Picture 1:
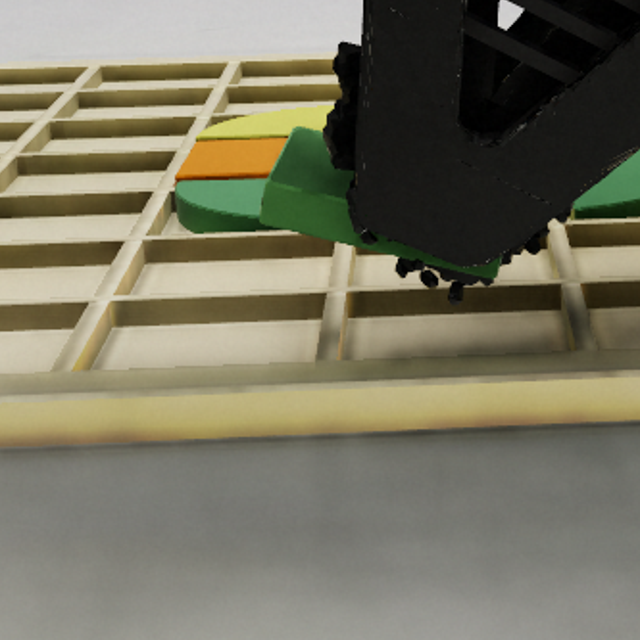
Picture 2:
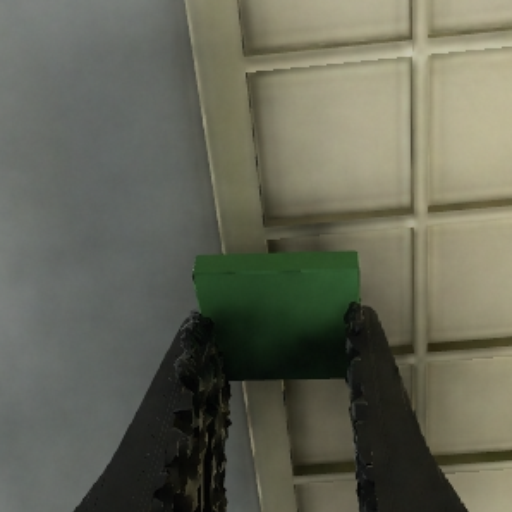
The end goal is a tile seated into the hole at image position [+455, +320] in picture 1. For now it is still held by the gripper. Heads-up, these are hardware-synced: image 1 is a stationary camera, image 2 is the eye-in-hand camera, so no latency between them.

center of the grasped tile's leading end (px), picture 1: (386, 219)
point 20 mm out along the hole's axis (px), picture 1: (447, 157)
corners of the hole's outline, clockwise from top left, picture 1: (345, 292), (563, 283), (577, 351), (333, 361)
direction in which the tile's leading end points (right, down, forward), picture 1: [-0.25, 0.90, 0.35]
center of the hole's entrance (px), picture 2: (343, 299)
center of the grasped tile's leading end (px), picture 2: (282, 310)
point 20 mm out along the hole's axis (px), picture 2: (348, 355)
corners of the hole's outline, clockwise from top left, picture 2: (263, 238), (414, 226), (415, 354), (279, 364)
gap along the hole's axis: 15.5 mm
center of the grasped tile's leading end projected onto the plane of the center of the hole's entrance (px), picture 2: (284, 270)
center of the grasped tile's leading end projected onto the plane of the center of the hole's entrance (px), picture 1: (393, 350)
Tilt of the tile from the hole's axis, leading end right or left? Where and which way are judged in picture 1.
left
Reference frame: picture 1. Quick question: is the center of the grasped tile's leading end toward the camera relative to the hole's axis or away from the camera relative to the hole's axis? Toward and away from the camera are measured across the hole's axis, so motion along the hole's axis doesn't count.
toward
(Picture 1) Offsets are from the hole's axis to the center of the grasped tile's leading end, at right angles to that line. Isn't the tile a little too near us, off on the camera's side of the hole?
Yes
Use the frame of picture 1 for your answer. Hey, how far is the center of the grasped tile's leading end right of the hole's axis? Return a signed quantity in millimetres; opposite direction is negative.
-7.4
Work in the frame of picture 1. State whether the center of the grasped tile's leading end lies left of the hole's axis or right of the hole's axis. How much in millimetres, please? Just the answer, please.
7.4 mm left
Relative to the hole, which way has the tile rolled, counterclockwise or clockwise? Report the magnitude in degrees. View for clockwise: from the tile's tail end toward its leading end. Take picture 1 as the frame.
2 degrees clockwise
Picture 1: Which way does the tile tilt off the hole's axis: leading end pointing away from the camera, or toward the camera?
away
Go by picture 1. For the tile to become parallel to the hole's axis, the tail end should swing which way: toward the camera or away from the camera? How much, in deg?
3 degrees away
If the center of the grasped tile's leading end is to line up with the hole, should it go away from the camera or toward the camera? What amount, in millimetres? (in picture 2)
6.5 mm away
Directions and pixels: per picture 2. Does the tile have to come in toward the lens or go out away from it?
out
